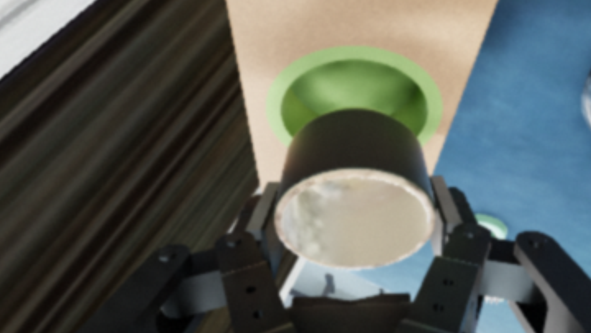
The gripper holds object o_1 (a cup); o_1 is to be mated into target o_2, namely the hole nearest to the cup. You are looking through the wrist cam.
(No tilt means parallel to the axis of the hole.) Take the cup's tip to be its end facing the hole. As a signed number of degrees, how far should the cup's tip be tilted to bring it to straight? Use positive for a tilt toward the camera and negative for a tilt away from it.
+8°
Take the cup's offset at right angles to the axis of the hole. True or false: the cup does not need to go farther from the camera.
True
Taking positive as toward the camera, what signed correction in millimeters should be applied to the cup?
+13.0 mm
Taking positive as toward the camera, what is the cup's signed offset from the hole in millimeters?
-13.0 mm
